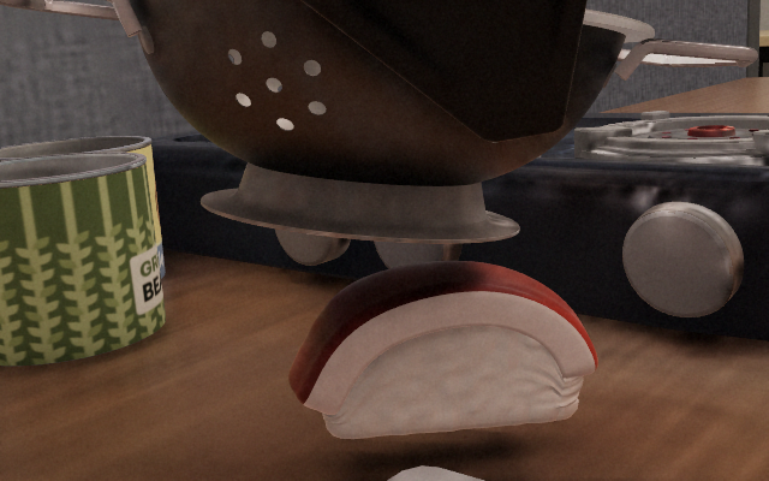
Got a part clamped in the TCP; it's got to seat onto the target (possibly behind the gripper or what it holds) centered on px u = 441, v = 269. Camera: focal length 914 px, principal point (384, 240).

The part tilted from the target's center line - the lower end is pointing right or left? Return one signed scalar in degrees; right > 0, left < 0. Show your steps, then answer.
Lower end at (361, 215)
20 mm back along its center line: (369, 109)
If it were straight, that would be at (353, 110)
The difference has a component of 15.8 px right
At about 5.35 px/mm, that's 15.8 / 5.35 = 3.0 mm
Its rear end leans asin(3.0 / 20) = 9° that way, so its lower end points left
Answer: -9

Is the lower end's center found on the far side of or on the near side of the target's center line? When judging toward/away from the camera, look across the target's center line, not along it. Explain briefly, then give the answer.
Lower end at (361, 215), target at (441, 269)
Gap along the axis ≈ 12.1 mm
Pushed straight on, it lands at (365, 276)
Its miss has a component of 2.6 px to the near side
Scale that way ≈ 1.3 px/mm
Offset = 2.6 / 1.3 = 2.0 mm
Answer: near side

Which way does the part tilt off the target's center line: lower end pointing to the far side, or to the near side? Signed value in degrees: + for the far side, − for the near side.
-3
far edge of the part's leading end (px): (364, 195)
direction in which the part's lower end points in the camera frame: [-0.09, 0.98, 0.18]
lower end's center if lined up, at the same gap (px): (438, 208)
